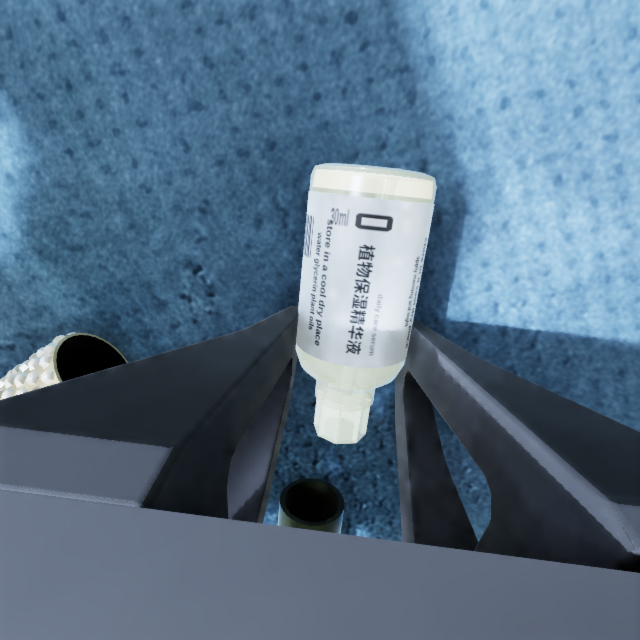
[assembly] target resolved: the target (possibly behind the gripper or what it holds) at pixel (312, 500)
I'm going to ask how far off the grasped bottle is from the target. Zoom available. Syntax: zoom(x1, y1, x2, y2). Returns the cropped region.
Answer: zoom(110, 220, 500, 610)
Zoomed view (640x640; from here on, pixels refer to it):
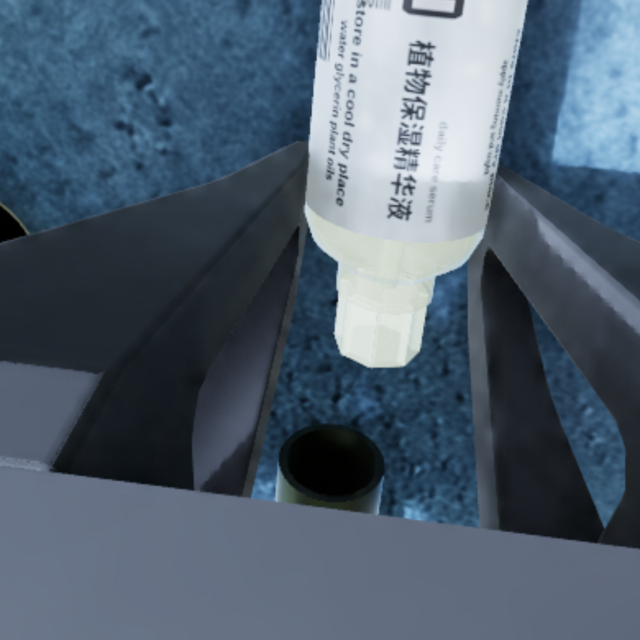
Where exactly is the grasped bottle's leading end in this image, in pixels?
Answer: (376, 342)
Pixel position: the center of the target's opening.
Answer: (331, 460)
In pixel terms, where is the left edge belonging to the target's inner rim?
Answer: (286, 453)
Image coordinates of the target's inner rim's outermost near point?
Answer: (326, 495)
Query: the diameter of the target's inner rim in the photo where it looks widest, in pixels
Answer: 91 px
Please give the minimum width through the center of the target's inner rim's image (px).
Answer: 66 px
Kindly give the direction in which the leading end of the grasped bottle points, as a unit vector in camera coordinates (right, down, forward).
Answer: [-0.10, 0.95, 0.31]
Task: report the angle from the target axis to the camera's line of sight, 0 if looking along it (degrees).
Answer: 48°
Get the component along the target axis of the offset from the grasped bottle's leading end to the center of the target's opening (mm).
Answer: 23 mm
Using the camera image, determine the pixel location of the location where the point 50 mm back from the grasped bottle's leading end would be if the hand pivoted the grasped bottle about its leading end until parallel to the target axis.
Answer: (416, 31)
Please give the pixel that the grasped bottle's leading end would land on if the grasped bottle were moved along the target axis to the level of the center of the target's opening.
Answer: (362, 457)
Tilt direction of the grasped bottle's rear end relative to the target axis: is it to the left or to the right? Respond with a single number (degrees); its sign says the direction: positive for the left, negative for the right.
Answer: 0
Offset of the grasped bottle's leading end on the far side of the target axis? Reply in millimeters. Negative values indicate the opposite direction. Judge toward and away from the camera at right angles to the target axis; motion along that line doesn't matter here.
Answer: 2
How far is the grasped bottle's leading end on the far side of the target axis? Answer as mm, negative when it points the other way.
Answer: 2
